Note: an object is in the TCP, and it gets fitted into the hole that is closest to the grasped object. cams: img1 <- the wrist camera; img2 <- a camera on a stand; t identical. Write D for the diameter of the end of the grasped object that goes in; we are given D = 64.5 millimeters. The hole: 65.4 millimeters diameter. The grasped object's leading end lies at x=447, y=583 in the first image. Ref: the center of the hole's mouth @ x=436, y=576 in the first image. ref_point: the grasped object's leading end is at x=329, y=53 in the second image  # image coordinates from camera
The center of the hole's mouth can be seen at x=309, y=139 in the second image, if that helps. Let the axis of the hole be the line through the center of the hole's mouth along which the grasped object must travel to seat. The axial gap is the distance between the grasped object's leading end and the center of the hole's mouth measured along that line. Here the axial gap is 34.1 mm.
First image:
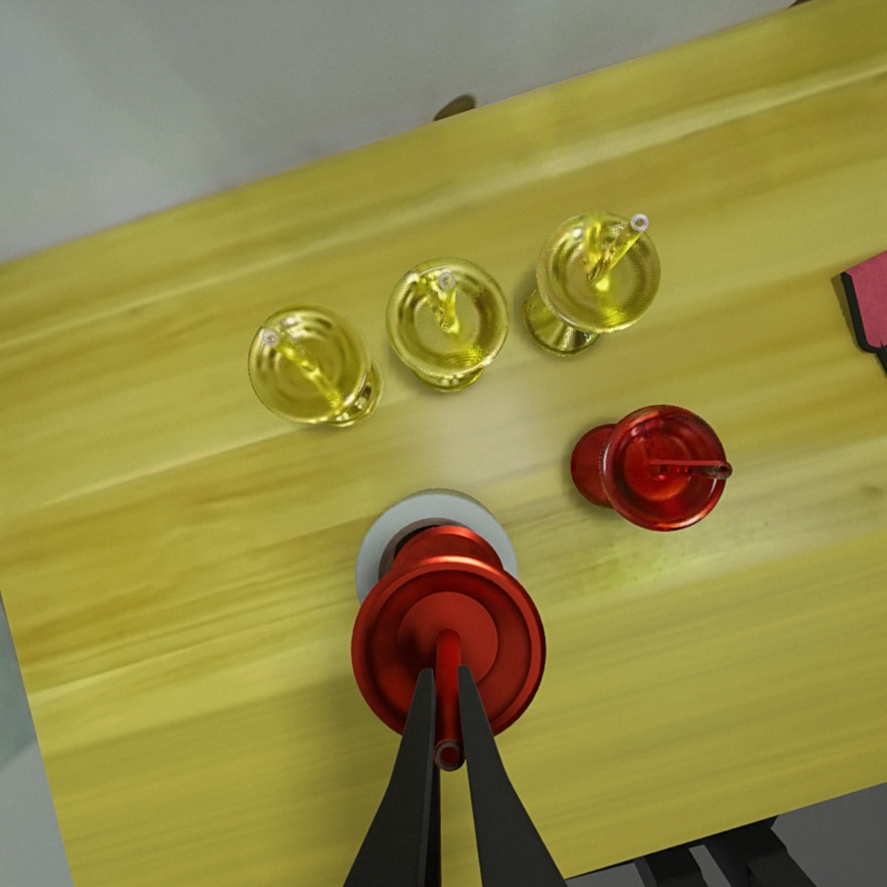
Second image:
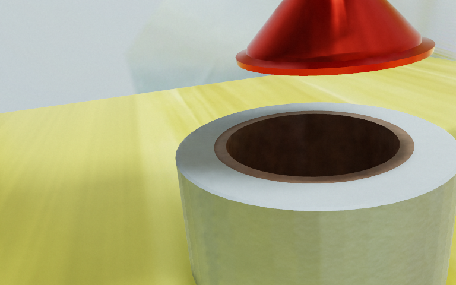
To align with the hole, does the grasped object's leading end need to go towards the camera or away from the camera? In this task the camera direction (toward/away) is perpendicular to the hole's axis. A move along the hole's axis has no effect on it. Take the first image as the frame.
away
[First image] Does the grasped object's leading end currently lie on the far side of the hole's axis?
no
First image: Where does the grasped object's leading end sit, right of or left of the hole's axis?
right
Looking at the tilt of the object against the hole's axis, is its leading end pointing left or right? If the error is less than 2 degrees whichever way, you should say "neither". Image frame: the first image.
neither
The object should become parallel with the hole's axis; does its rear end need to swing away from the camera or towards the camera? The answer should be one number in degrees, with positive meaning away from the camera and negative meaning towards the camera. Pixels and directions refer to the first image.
-1
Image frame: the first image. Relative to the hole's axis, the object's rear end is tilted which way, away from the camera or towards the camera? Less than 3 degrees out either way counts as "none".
none
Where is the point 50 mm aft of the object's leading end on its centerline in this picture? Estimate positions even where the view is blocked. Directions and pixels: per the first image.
x=448, y=621
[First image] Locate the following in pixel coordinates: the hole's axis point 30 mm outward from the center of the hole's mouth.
x=434, y=591
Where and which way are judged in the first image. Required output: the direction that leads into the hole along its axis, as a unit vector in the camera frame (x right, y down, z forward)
[0.02, 0.03, 1.00]
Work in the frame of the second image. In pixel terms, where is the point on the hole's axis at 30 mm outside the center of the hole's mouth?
x=308, y=62
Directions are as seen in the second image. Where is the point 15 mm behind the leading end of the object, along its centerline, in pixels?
x=329, y=7
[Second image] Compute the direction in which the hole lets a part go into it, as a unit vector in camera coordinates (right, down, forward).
[0.08, 0.93, 0.36]
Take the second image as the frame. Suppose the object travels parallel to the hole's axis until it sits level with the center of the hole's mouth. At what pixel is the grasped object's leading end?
x=329, y=145
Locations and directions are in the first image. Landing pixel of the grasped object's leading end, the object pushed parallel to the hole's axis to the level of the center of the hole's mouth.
x=448, y=566
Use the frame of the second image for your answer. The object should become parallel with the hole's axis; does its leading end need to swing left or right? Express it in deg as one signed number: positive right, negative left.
-1
